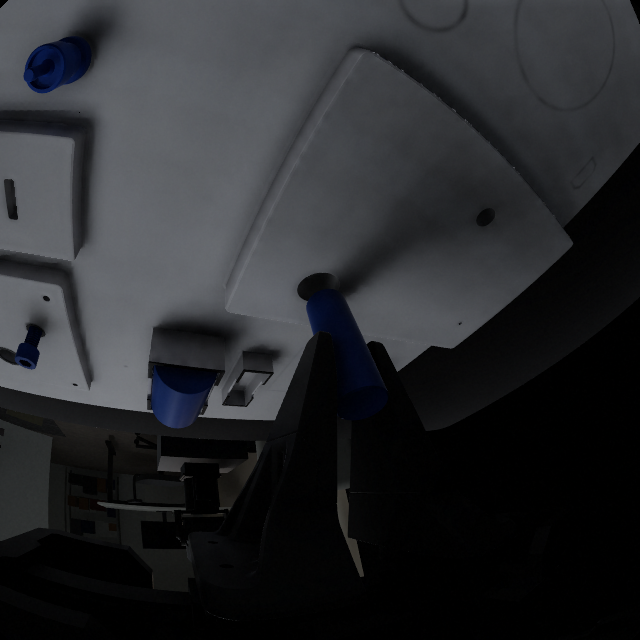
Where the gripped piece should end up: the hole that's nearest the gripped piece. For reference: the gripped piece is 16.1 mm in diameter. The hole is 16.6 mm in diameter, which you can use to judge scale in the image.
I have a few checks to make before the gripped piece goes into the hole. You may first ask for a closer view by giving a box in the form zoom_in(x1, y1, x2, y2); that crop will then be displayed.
zoom_in(220, 210, 460, 450)
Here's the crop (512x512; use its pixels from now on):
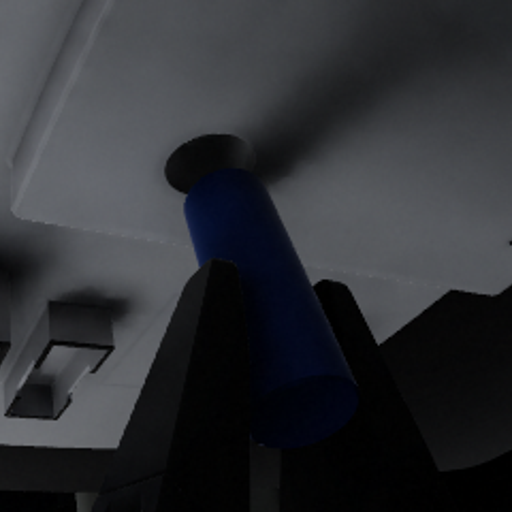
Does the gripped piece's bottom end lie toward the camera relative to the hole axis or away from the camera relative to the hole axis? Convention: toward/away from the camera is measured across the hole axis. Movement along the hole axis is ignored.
Away
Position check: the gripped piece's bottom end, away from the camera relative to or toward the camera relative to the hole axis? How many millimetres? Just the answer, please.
6 mm away
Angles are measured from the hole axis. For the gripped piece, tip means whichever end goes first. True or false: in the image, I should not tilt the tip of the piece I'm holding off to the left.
True
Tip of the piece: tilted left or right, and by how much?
Left by 4°
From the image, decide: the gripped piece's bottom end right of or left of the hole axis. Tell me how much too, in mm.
1 mm right
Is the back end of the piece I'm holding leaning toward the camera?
Yes.
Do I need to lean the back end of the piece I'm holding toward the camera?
No.
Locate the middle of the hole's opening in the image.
(210, 166)
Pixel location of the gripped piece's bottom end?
(225, 203)
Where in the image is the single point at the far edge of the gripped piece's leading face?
(234, 235)
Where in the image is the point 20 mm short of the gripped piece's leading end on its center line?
(251, 273)
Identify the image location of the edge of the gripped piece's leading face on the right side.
(267, 191)
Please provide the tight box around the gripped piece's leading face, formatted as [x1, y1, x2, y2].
[183, 166, 267, 237]
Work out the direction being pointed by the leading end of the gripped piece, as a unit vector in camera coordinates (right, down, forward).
[-0.20, -0.61, 0.77]
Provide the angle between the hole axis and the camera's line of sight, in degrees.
49
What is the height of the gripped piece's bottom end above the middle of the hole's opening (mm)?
5
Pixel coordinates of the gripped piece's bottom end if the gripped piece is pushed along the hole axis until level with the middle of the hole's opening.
(221, 184)
